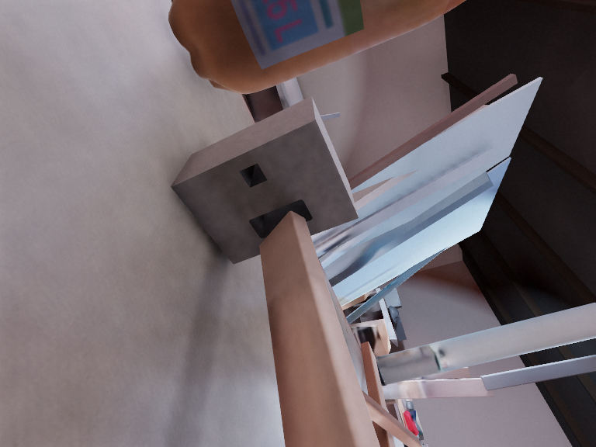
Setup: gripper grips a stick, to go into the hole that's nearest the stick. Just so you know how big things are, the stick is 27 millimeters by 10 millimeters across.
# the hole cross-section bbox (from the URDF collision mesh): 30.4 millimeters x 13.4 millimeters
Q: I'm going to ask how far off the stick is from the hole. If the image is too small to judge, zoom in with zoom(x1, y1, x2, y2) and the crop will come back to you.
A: zoom(170, 167, 450, 447)
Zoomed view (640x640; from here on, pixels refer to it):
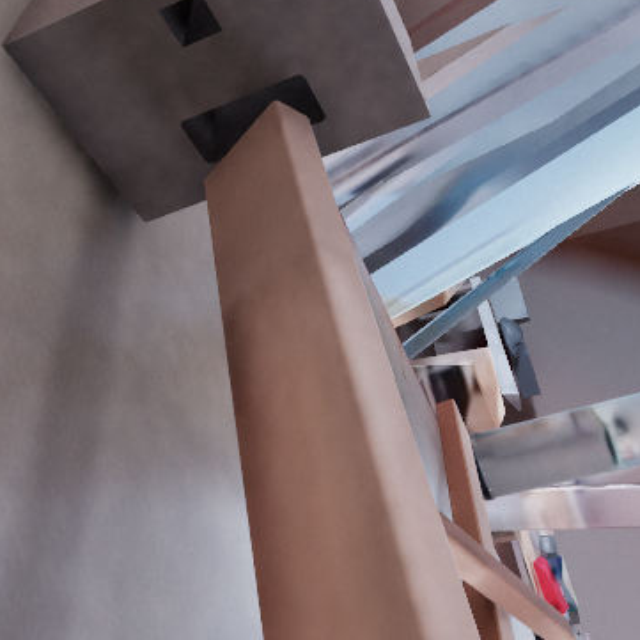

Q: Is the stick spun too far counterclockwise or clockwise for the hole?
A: Counterclockwise

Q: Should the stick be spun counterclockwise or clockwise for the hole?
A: Clockwise

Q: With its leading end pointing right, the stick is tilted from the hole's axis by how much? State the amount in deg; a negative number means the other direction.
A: -10

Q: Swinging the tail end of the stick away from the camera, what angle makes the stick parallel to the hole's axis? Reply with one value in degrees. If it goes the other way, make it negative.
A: -1

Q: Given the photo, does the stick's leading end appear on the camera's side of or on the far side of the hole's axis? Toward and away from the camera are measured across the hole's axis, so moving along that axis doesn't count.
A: Far side

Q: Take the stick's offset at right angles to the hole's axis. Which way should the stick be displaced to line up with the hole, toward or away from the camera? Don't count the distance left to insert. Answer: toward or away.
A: toward
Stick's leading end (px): (255, 150)
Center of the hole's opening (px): (253, 120)
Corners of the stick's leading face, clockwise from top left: (274, 98), (310, 118), (237, 198), (202, 182)
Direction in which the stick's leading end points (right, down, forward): [-0.18, -0.60, 0.78]
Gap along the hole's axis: 4.3 mm
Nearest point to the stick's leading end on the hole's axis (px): (252, 132)
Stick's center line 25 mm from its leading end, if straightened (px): (251, 229)
